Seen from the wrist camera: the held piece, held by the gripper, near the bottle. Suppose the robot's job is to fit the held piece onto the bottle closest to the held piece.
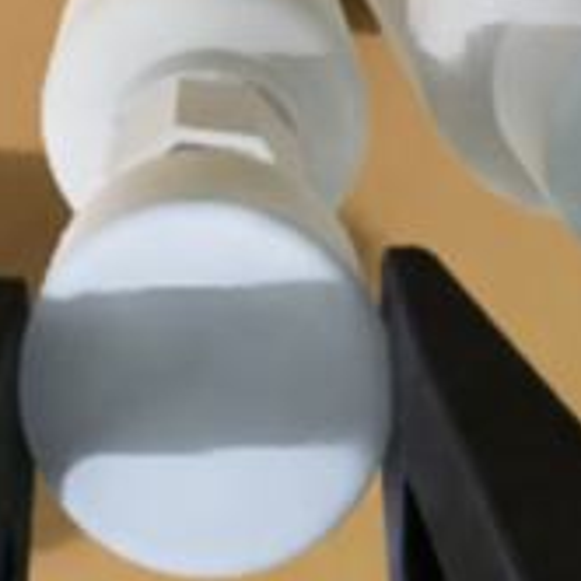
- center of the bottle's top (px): (205, 227)
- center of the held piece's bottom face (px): (205, 308)
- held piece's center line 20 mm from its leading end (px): (205, 379)
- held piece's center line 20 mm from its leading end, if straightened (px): (207, 446)
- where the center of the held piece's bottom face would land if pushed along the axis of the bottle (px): (203, 196)
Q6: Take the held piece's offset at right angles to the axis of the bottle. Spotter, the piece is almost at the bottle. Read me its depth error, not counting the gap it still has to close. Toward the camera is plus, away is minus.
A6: +3.0 mm
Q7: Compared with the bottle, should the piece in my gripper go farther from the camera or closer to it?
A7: It should go farther from the camera.
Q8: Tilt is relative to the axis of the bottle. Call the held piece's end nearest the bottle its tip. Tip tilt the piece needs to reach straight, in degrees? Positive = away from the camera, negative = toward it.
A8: -13°
